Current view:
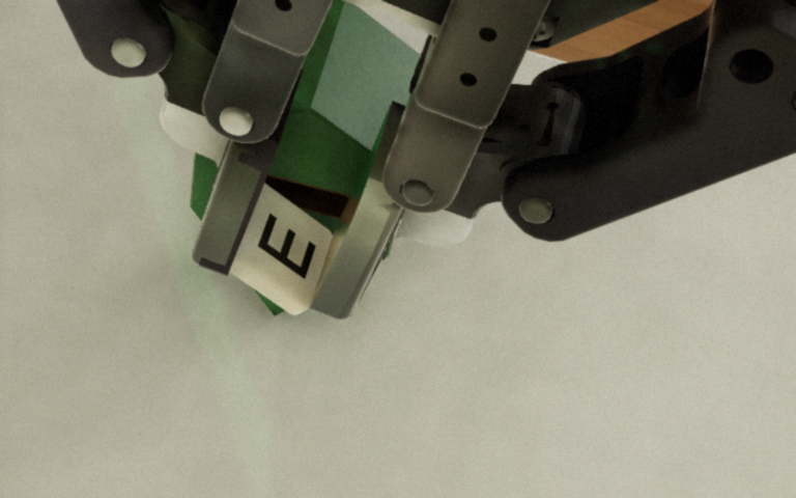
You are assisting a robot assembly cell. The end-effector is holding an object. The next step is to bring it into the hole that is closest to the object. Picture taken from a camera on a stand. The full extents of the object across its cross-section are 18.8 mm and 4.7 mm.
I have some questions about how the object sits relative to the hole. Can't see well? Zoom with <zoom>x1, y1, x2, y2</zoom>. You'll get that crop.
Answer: <zoom>210, 120, 420, 330</zoom>
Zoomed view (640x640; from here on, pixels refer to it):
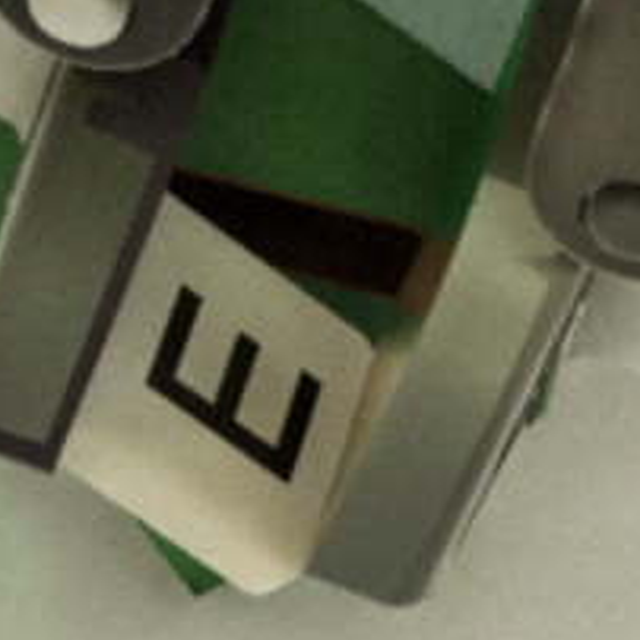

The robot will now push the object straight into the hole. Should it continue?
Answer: Not yet. Twist the object 31.7 deg anticlockwise, as seen from its back end. Then guide it straight in.

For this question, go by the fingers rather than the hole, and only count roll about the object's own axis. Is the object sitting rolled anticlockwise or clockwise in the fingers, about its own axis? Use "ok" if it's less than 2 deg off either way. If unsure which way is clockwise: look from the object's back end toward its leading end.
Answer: clockwise
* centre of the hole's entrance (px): [259, 227]
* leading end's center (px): [245, 272]
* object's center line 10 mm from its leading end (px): [201, 395]
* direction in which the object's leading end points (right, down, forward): [0.21, -0.75, 0.63]
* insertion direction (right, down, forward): [0.19, -0.74, 0.65]
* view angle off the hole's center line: 48.9 deg
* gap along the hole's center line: 4 mm
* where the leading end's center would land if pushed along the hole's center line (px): [259, 225]
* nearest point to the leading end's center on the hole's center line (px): [244, 273]
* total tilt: 2.0 deg
